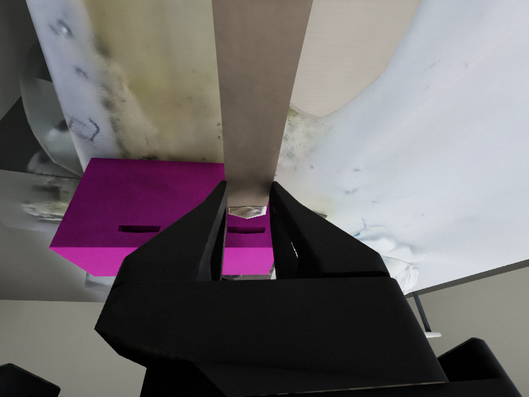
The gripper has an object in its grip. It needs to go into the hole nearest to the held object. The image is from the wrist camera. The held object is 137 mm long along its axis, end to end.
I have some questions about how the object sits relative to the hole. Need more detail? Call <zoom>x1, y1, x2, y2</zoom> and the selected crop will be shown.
<zoom>170, 90, 330, 250</zoom>
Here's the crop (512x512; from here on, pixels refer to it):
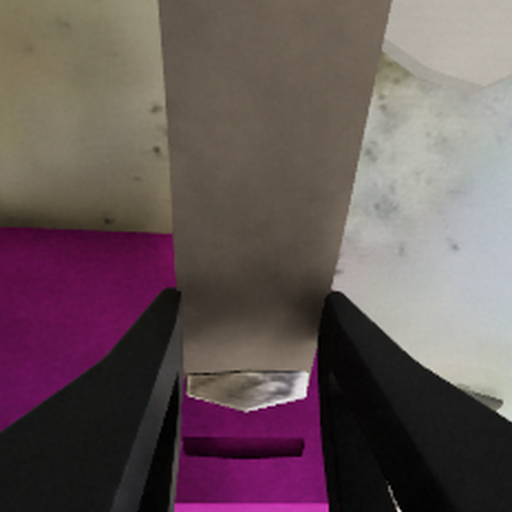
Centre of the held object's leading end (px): (245, 407)
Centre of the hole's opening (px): (243, 448)
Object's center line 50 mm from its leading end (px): (256, 265)
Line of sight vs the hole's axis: 26°
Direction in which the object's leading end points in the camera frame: [-0.09, 0.51, 0.86]
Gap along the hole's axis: 14.0 mm
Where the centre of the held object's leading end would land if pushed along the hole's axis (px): (242, 437)
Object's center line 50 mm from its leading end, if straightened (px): (262, 252)
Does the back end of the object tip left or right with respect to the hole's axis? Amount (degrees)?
Left, 1°
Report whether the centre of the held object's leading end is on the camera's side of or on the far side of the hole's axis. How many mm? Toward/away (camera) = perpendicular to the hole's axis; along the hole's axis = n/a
Far side, 2.6 mm
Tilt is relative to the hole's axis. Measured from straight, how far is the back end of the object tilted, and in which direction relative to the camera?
3°, toward the camera
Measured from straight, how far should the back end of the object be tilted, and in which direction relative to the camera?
3°, away from the camera
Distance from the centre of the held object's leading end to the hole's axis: 2.7 mm
